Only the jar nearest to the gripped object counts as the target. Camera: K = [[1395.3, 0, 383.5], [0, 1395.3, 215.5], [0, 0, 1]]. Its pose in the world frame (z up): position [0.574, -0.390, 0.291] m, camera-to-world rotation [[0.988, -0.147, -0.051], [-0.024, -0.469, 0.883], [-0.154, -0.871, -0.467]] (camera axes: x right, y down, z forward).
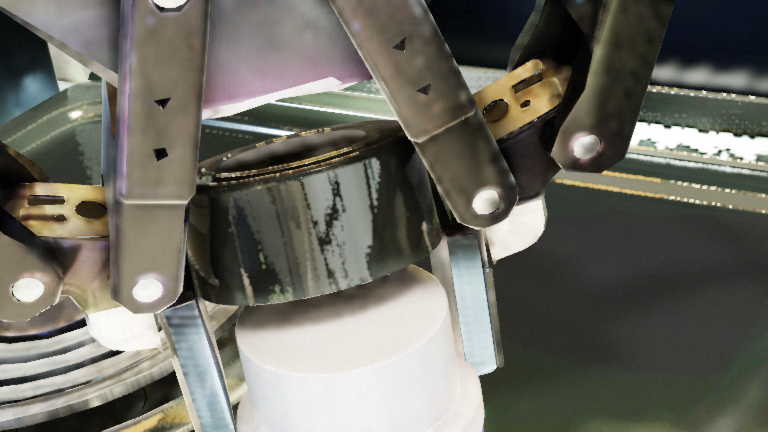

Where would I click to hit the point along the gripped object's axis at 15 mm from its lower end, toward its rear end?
[301, 181]
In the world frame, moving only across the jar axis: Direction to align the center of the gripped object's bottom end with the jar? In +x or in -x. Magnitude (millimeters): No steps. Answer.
+x, 2.3 mm
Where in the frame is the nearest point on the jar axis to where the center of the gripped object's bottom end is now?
[333, 272]
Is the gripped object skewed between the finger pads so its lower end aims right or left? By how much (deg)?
0 deg
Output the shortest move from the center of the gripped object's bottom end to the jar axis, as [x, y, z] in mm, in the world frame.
[2.3, -4.1, 0.0]
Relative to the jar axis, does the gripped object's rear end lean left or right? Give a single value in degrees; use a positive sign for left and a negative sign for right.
+2
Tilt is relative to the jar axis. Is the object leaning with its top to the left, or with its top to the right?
Top to the left
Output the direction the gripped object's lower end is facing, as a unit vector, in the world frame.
[0.06, -0.27, -0.96]
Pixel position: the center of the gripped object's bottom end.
[320, 263]
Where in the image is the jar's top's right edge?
[446, 289]
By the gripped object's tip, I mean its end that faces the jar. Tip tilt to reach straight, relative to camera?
16° away from the camera.
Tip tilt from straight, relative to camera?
16° toward the camera.
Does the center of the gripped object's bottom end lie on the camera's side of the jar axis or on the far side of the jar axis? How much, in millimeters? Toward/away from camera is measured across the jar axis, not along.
far side, 4.3 mm
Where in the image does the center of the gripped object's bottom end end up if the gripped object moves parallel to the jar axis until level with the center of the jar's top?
[328, 300]
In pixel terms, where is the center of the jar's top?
[340, 310]
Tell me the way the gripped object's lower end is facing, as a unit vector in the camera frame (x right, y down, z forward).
[0.22, 0.95, 0.21]
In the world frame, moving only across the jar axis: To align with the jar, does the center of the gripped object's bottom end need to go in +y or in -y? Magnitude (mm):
-y, 4.1 mm
